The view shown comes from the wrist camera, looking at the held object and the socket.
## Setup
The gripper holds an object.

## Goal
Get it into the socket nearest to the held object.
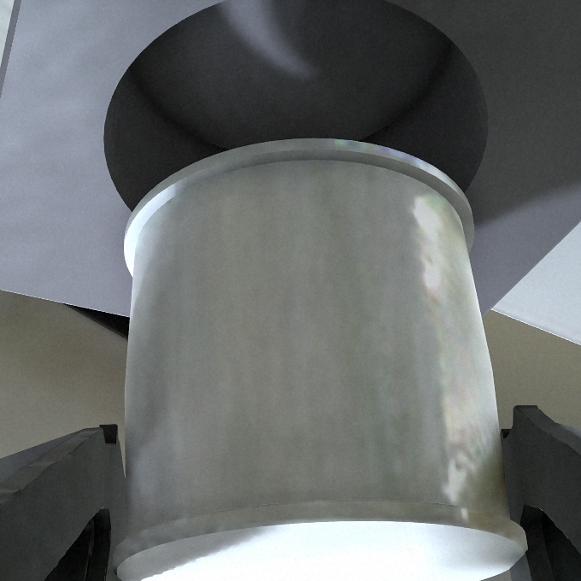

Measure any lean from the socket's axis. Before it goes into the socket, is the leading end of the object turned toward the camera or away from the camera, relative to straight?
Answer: toward
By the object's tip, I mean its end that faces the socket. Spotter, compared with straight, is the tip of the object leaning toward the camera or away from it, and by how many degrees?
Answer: Toward the camera, 9°
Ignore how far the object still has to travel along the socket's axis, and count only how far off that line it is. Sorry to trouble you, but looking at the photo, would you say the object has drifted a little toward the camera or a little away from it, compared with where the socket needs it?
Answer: away
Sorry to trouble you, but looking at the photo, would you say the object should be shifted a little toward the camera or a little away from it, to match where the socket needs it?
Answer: toward
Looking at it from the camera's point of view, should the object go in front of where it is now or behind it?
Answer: front
